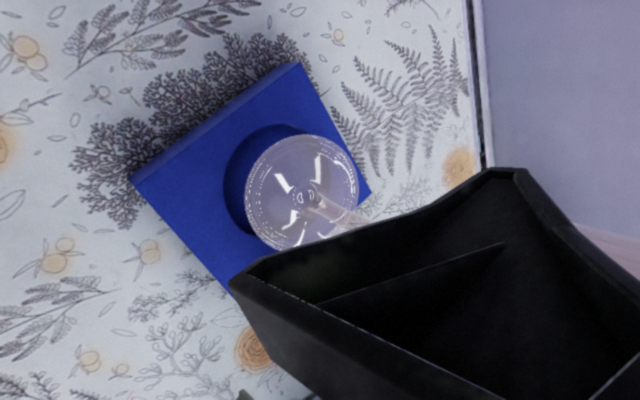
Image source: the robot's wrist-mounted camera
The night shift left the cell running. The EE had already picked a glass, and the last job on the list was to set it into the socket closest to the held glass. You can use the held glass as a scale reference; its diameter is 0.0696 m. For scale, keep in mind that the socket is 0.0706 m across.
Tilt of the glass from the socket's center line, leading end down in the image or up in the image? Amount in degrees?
up, 3 degrees
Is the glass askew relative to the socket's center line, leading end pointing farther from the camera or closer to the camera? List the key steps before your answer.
If it were straight, the glass would be seen about 32° from end-on
It's seen about 24° from end-on
Its tail end leans 32 - 24 = 8° closer to the camera, so its leading end points farther from the camera
Answer: farther
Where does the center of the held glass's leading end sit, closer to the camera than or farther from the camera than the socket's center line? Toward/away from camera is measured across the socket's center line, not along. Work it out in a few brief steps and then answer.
Leading end at [303, 195], socket at [280, 184]
Gap along the axis ≈ 14.6 mm
Pushed straight in, it lands at [291, 190]
Its miss has a component of 12.7 px farther from the camera
Scale that way ≈ 1.46 px/mm
Offset = 12.7 / 1.46 = 8.7 mm
Answer: farther
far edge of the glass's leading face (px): [351, 214]
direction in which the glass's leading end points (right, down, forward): [-0.39, -0.22, 0.90]
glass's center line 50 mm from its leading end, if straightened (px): [354, 215]
